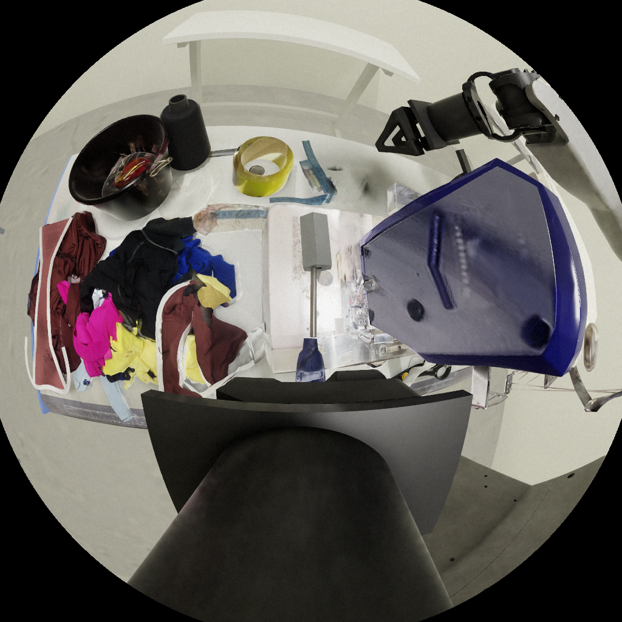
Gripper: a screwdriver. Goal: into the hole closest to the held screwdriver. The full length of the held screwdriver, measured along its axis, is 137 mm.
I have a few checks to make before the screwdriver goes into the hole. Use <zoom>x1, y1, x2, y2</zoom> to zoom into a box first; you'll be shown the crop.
<zoom>260, 240, 360, 340</zoom>
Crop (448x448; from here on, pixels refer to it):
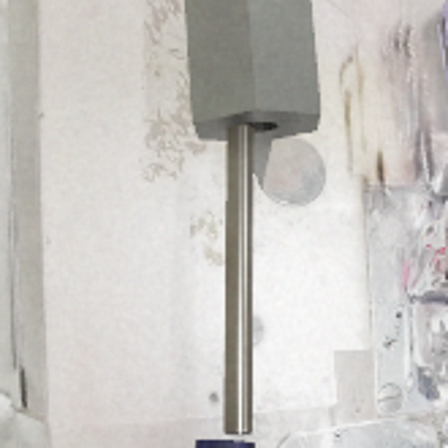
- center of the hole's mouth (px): (257, 127)
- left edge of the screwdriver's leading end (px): (226, 127)
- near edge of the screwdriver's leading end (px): (240, 122)
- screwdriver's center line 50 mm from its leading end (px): (241, 422)
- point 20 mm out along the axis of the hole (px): (265, 241)
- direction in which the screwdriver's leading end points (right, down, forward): [0.00, -0.99, 0.15]
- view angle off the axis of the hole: 76°
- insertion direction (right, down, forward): [-0.07, -1.00, 0.05]
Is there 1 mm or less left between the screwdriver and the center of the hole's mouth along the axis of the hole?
yes
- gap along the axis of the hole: 0.5 mm
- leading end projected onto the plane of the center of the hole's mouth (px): (240, 124)
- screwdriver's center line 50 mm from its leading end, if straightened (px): (261, 422)
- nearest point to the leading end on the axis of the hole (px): (257, 130)
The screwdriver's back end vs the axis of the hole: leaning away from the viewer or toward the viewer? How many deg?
toward, 6°
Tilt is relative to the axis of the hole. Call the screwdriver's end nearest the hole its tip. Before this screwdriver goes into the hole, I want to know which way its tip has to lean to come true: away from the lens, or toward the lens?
Toward the lens
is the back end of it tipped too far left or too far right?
left
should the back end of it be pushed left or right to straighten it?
right
